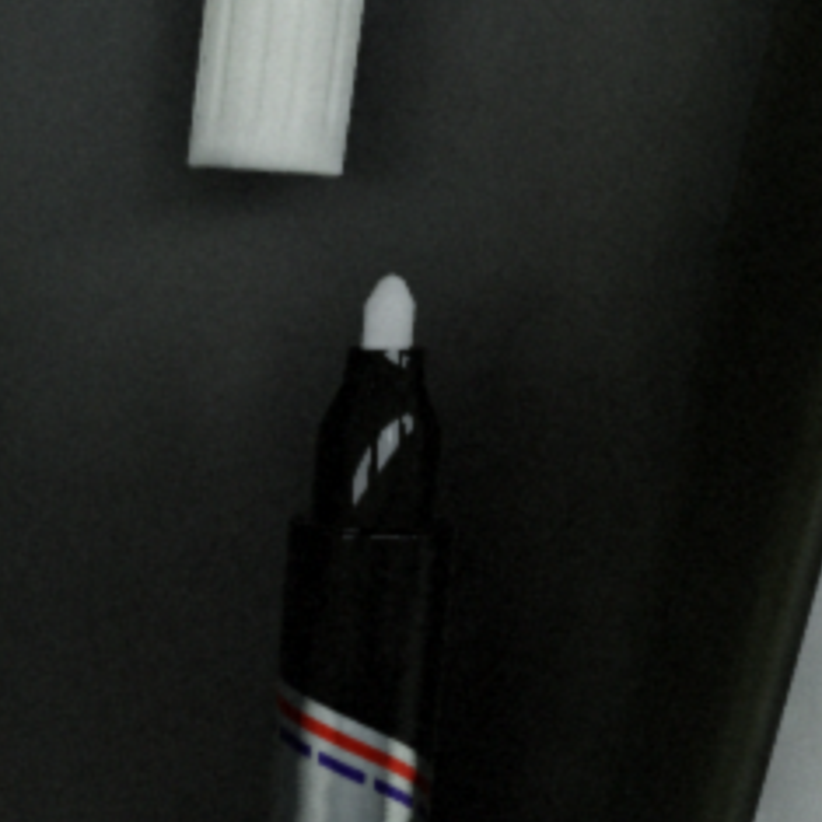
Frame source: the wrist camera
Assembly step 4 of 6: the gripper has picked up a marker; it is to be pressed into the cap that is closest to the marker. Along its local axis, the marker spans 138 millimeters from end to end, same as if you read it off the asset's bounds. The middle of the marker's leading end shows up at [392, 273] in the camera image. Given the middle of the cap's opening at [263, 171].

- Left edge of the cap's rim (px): [198, 167]
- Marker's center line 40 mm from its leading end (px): [355, 720]
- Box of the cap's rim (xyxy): [199, 167, 330, 175]
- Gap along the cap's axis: 7.4 mm
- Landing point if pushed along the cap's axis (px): [406, 180]
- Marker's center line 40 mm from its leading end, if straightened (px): [327, 715]
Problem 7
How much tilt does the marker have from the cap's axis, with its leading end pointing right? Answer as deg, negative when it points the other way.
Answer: -4
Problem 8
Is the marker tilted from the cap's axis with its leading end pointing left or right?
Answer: Left
